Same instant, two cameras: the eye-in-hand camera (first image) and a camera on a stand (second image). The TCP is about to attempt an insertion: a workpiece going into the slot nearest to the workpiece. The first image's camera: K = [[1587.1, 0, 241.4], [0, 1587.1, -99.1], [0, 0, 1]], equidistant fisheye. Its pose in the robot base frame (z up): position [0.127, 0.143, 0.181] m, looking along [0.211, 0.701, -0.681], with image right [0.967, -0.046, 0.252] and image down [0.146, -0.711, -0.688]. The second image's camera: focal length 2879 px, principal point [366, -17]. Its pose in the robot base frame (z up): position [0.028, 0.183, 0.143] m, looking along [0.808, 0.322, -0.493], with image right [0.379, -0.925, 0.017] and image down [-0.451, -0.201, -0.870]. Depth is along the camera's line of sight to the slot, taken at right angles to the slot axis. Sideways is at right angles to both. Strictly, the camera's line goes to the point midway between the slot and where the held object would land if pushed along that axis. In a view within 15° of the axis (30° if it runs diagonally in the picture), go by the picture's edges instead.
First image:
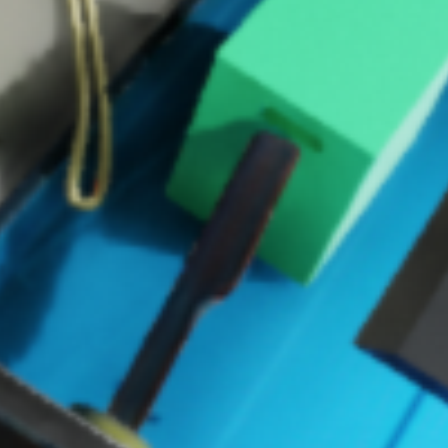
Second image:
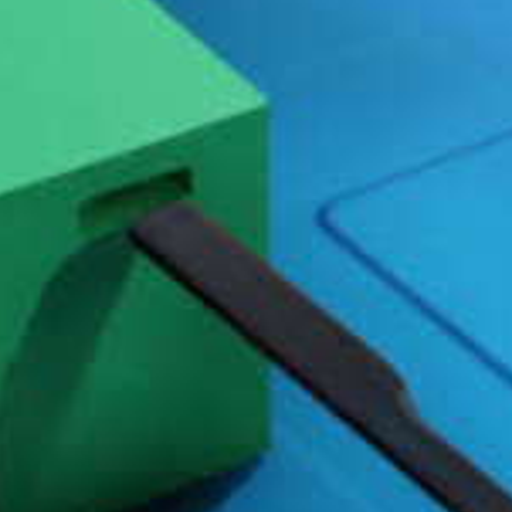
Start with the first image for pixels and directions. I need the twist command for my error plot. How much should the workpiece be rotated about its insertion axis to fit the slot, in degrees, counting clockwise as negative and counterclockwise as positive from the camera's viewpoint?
11°
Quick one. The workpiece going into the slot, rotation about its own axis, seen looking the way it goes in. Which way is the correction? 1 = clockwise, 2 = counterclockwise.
2
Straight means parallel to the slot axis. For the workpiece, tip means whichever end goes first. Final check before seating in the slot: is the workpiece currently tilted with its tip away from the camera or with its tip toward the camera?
It is tilted with its tip 6° toward the camera.
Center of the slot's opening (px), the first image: [291, 128]
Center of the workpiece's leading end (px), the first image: [282, 137]
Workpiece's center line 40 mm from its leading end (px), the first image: [130, 399]
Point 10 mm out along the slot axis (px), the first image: [251, 177]
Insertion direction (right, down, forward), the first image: [0.51, -0.51, 0.70]
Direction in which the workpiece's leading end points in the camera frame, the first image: [0.43, -0.64, 0.63]
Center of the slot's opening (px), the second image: [135, 198]
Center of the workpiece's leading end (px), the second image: [150, 210]
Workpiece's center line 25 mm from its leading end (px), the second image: [382, 419]
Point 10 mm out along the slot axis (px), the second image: [208, 268]
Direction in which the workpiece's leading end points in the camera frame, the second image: [-0.64, -0.49, 0.59]
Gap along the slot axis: 2 mm
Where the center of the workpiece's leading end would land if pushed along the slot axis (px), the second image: [133, 194]
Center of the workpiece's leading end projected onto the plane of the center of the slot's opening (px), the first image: [291, 125]
